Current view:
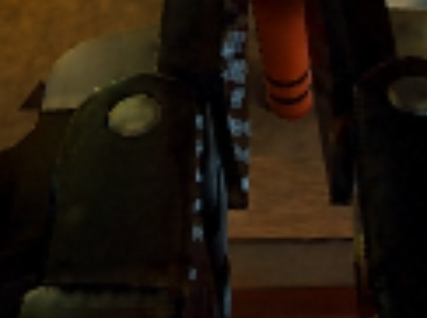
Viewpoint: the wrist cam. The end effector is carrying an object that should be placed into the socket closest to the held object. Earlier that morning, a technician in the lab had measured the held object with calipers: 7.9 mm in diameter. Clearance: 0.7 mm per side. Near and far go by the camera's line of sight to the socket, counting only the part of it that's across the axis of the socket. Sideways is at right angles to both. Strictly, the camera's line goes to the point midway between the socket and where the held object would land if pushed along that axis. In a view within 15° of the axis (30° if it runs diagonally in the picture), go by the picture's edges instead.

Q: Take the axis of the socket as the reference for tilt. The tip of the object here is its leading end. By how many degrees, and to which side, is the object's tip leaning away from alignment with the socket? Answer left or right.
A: 9 degrees, left
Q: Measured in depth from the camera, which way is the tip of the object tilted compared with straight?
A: Away from the camera
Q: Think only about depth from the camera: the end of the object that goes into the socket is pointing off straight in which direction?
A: Away from the camera
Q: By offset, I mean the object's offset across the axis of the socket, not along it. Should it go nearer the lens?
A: No
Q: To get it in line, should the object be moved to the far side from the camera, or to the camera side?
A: To the far side from the camera, 5.3 mm.
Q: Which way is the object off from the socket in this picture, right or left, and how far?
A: Right, 1.1 mm
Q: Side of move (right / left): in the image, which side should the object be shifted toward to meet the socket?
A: Left
